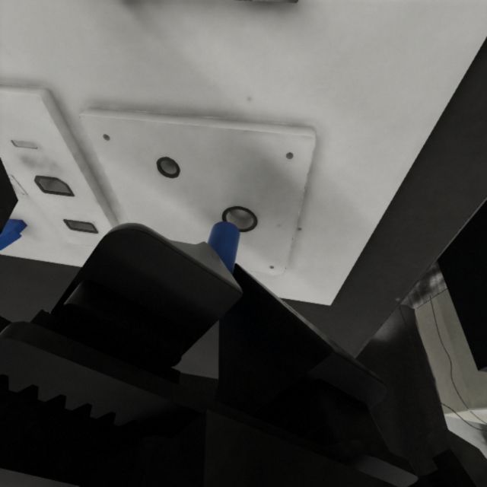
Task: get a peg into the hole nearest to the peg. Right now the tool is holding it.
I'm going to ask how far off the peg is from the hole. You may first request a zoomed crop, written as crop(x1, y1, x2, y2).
crop(180, 160, 300, 280)
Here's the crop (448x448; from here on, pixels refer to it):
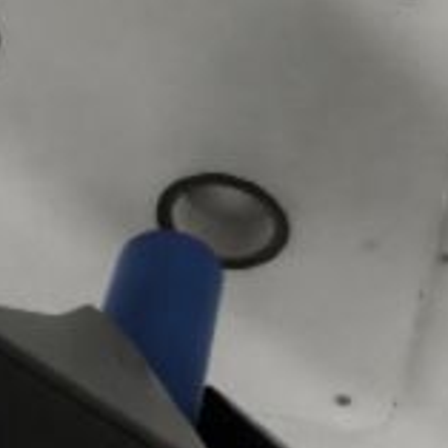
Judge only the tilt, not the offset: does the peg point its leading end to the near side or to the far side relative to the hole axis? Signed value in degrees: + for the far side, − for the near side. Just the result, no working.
10
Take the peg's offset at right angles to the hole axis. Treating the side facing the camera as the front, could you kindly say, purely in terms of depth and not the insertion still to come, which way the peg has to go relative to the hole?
Toward the back
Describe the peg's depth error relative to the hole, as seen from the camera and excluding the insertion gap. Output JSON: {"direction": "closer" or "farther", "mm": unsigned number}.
{"direction": "closer", "mm": 3.7}
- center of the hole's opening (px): [222, 223]
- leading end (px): [170, 271]
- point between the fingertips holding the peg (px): [146, 376]
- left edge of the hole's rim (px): [171, 209]
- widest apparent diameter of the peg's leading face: 109 px
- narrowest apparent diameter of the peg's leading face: 84 px
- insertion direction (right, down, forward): [0.17, -0.76, 0.63]
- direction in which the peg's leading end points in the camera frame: [0.11, -0.64, 0.76]
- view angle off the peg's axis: 39°
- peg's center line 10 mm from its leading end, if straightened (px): [155, 323]
